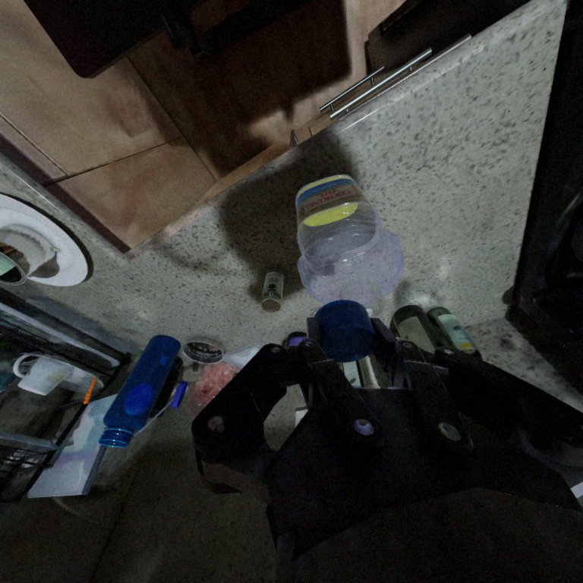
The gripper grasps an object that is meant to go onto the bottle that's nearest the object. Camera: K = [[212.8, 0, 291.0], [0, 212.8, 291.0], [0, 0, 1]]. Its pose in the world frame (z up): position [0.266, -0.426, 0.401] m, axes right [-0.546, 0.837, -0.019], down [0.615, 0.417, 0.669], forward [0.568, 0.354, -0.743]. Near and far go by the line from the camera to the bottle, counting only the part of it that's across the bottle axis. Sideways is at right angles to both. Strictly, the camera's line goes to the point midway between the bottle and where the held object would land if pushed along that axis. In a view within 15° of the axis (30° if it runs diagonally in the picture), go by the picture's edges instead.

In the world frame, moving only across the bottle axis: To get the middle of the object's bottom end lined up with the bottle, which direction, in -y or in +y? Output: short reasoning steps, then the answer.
Move right ≈ 19.9 mm, along [-0.80, 0.60, 0.00]
Move away from the camera ≈ 13.5 mm, along [0.60, 0.80, 0.00]
y: 19.9 × 0.6 + 13.5 × 0.8 = 22.7 mm
Answer: +y

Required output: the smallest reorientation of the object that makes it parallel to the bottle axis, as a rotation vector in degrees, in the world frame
[1, 1, 0]

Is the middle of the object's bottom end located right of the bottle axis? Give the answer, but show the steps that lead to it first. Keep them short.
Leading end at (339, 318), bottle at (363, 309)
Gap along the axis ≈ 14.9 mm
Pushed straight on, it lands at (337, 304)
Its miss has a component of 24.3 px left
Scale that way ≈ 1.22 px/mm
Offset = 24.3 / 1.22 = 19.9 mm
Answer: no

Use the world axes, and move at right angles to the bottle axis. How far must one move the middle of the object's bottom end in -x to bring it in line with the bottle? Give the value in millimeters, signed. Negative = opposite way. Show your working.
Move right ≈ 19.9 mm, along [-0.80, 0.60, 0.00]
Move away from the camera ≈ 13.5 mm, along [0.60, 0.80, 0.00]
x: 19.9 × -0.8 + 13.5 × 0.6 = -7.8 mm
Answer: 7.8

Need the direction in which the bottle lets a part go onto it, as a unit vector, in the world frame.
[0.00, 0.00, -1.00]

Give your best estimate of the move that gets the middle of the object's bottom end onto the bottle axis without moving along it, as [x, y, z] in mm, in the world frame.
[-7.9, 22.7, 0.0]

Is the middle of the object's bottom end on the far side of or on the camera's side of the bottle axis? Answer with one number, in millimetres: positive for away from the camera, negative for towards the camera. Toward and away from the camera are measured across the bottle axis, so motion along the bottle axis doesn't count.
-13.5

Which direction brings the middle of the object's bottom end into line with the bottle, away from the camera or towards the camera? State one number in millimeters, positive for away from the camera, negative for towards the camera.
13.5

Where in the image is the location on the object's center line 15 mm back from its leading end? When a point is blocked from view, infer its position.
(343, 333)

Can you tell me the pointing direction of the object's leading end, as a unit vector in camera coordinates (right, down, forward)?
[-0.01, -0.67, 0.75]

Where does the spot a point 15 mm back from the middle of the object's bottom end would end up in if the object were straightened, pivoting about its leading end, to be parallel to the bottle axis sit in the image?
(343, 333)
